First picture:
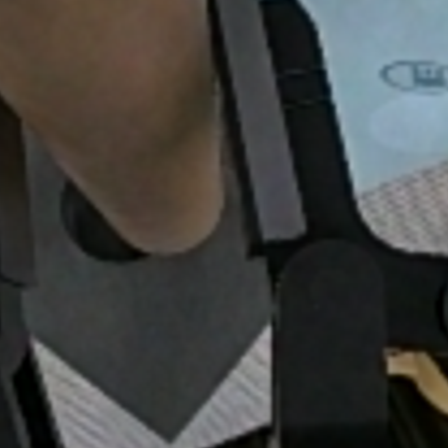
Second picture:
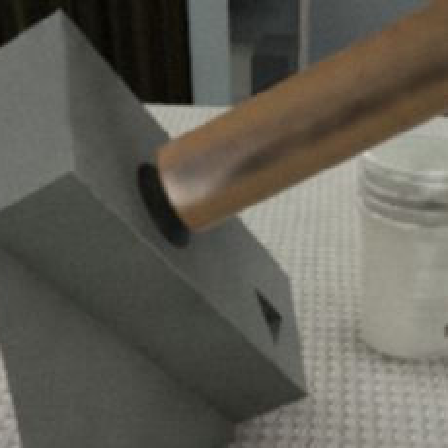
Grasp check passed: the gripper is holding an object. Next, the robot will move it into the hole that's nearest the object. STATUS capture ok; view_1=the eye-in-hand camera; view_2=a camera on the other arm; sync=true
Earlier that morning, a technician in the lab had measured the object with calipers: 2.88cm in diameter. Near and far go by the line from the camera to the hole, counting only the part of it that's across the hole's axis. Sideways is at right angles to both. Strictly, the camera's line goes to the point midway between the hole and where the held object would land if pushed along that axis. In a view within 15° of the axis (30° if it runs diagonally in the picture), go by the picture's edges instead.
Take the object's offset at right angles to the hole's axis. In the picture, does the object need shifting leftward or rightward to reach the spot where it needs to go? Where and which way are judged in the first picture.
It needs shifting leftward.
